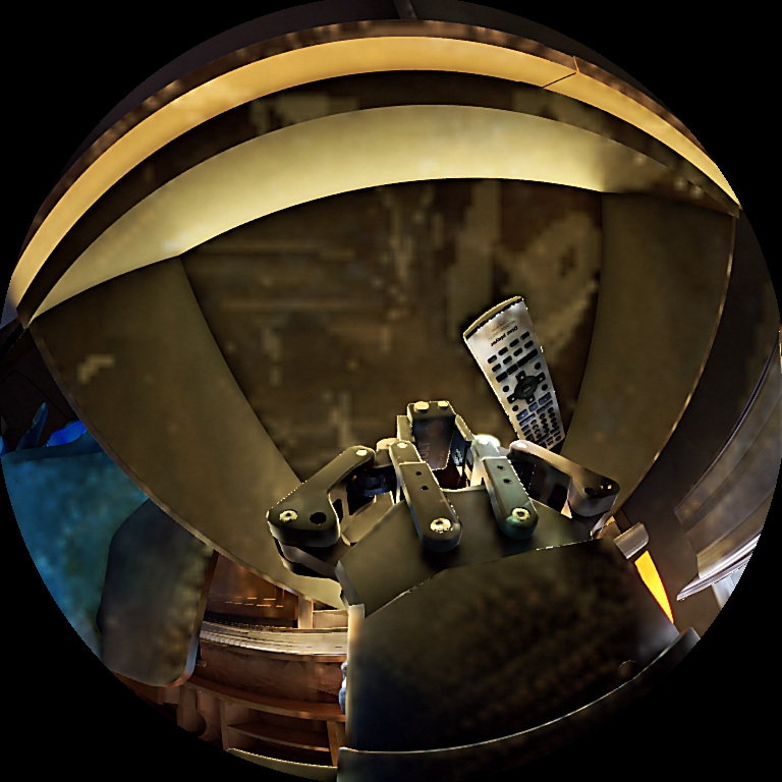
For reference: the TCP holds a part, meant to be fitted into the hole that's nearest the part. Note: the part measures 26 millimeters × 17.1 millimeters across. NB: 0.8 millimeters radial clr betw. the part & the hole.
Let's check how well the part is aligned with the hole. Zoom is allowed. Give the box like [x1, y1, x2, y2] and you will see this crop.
[350, 390, 500, 540]
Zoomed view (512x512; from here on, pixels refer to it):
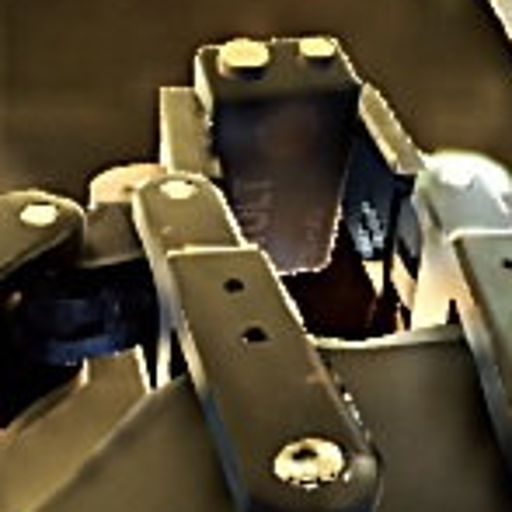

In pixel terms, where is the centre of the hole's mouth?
(333, 323)

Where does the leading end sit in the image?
(256, 249)

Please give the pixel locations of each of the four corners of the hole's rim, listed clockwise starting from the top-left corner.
(260, 297), (381, 280), (407, 348), (280, 369)

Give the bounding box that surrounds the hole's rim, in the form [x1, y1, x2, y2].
[260, 280, 407, 369]

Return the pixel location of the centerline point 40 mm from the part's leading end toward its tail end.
(276, 88)

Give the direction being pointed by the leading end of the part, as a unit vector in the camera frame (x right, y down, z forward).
[-0.01, 0.85, 0.52]

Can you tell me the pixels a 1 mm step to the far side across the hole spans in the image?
3.7

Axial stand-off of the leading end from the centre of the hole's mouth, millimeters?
18.6 mm

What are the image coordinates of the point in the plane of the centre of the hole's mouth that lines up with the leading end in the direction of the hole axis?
(247, 304)

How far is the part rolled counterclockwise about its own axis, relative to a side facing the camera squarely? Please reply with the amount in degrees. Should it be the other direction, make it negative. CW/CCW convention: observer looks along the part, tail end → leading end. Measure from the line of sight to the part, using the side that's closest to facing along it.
+19

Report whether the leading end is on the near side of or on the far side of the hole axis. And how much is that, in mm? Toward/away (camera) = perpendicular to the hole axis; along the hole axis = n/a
far side, 0.5 mm

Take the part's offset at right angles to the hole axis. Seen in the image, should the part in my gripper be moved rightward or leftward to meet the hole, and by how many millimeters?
Rightward, 18.8 mm

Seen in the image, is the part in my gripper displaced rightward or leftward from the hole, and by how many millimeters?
Leftward, 18.8 mm
